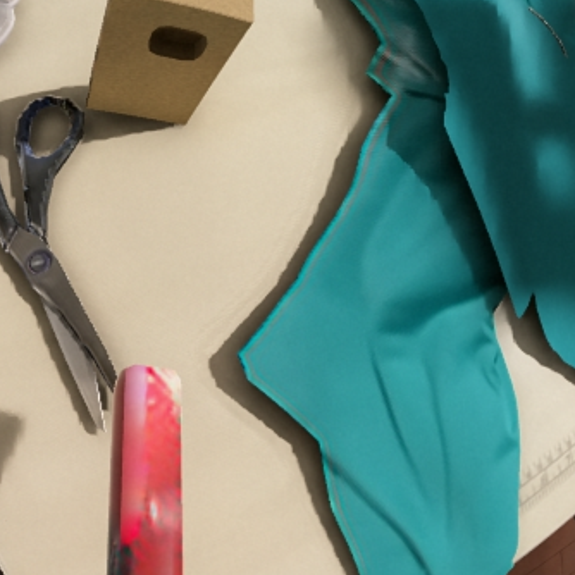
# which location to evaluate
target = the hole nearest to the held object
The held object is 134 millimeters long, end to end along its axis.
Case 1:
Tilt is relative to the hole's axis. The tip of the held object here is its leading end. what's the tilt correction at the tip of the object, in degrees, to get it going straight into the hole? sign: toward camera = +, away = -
+26°
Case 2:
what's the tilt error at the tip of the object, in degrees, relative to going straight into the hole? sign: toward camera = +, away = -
-26°
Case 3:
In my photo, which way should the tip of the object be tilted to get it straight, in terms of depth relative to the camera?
Toward the camera
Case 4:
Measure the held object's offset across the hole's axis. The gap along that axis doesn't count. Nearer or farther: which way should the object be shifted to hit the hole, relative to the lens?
Nearer
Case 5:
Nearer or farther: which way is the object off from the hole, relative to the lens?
Farther
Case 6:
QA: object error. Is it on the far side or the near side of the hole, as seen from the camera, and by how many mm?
Far side, 3 mm
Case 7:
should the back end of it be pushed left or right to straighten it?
left
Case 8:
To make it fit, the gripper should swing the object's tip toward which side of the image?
Right
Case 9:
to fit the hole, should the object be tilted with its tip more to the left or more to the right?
right
